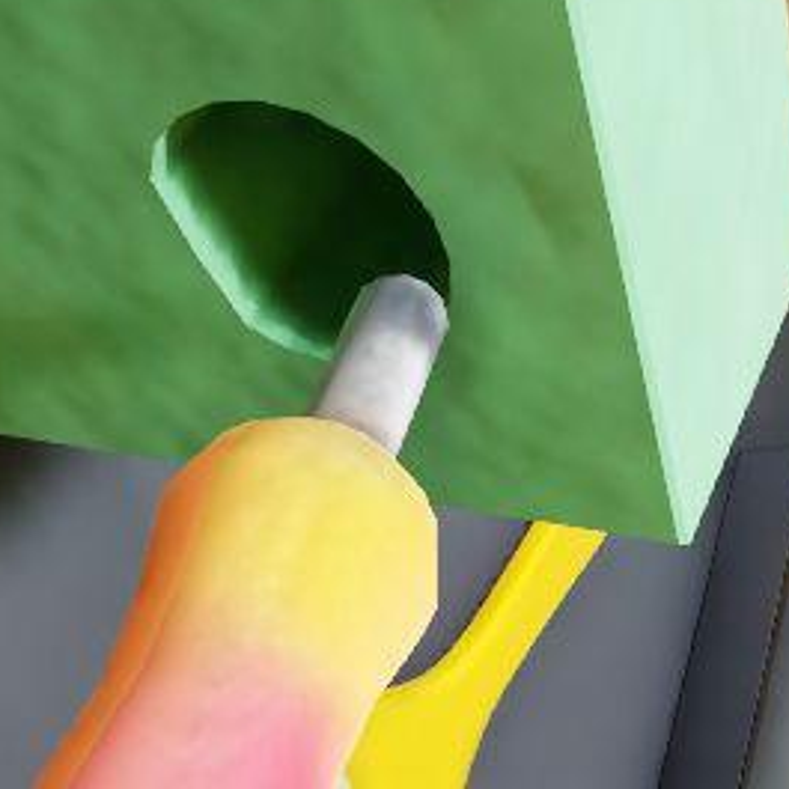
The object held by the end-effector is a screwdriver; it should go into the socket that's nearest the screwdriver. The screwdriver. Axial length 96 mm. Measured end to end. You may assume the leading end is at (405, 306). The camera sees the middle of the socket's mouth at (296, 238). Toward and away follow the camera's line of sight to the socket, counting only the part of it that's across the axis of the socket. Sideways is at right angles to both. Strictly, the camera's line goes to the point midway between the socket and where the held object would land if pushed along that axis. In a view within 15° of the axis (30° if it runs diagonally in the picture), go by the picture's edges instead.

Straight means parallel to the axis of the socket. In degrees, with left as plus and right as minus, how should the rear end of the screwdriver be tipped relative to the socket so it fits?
+5.8°
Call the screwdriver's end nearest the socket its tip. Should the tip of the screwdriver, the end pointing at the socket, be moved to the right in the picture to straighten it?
Yes
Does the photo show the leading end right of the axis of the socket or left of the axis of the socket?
right
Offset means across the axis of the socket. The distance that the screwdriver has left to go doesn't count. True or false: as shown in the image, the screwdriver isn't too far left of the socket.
True
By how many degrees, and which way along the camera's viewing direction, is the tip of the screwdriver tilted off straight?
7.5° away from the camera
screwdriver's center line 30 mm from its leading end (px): (247, 665)
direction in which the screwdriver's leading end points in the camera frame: [0.23, -0.60, 0.76]
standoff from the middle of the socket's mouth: 3.1 mm
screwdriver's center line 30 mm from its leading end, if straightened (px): (173, 667)
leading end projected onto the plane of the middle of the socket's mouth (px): (424, 276)
